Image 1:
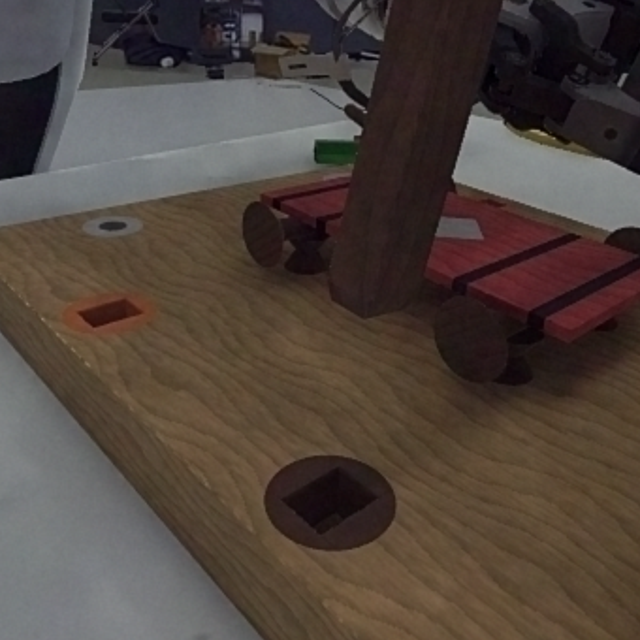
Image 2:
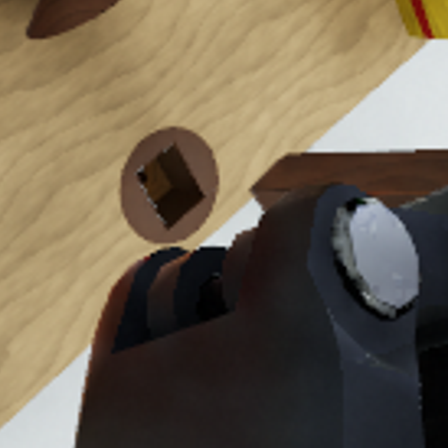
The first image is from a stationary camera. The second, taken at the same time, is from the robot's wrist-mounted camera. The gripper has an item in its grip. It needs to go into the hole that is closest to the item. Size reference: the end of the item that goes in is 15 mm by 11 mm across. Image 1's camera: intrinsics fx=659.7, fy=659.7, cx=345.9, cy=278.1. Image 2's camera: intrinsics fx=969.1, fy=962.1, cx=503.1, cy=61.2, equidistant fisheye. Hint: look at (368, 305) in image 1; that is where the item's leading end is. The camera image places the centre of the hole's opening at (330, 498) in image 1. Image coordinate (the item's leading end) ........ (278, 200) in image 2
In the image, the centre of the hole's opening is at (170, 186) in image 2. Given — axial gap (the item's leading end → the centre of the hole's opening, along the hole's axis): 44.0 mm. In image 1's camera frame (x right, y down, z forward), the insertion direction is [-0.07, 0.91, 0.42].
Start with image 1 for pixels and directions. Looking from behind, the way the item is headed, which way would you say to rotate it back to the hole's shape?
Clockwise.
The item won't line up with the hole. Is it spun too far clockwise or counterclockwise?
It's spun 4° too far counterclockwise.
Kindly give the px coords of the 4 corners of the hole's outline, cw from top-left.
(283, 499), (339, 468), (376, 497), (320, 533)
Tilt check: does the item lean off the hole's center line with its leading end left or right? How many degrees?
Left, 9 deg
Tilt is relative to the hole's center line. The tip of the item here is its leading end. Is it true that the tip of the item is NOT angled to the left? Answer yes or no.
no
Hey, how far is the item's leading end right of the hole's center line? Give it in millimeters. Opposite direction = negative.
4
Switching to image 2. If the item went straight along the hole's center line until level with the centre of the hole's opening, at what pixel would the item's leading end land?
(157, 164)
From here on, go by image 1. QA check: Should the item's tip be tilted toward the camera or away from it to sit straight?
The tip should be tilted 4° away from the camera.
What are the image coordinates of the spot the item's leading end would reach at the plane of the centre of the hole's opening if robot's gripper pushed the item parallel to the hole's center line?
(352, 484)
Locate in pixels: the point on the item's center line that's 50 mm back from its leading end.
(440, 32)
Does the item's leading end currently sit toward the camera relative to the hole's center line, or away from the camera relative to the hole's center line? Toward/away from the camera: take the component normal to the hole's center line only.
Away
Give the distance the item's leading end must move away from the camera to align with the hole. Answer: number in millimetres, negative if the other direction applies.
-5
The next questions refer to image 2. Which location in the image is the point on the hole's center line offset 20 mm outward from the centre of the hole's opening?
(221, 202)
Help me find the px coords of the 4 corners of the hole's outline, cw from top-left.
(137, 174), (174, 144), (202, 197), (167, 228)
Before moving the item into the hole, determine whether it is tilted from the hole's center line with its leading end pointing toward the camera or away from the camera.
Away
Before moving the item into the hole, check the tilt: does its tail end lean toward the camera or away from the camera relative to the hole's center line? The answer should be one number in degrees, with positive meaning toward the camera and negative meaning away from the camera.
5
